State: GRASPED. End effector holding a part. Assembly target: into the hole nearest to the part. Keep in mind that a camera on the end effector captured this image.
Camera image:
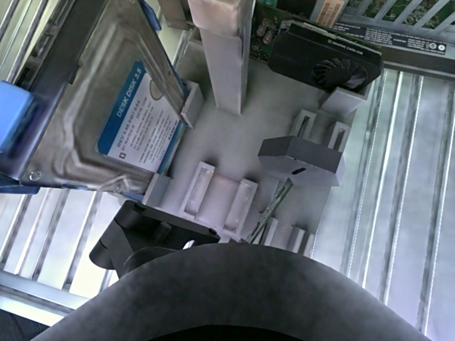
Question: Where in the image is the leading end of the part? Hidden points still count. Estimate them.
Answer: [290, 180]
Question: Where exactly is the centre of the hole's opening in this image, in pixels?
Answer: [297, 171]
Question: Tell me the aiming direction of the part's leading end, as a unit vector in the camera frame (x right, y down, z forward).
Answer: [0.52, -0.84, -0.19]
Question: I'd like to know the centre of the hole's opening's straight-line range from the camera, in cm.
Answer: 16.8 cm
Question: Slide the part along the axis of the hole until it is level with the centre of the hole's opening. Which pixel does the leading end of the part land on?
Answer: [294, 170]
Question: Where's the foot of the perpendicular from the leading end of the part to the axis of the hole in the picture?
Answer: [294, 181]
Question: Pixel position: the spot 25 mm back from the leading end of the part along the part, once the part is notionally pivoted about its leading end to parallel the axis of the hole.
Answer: [279, 211]
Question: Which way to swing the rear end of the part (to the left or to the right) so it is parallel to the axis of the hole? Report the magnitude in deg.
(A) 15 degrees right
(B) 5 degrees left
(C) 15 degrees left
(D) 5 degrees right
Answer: A
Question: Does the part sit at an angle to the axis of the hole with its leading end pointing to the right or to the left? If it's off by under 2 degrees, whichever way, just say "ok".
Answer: right
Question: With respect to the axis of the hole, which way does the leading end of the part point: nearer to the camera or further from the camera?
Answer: nearer
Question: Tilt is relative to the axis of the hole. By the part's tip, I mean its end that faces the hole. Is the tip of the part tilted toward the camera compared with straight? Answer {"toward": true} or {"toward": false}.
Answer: {"toward": true}
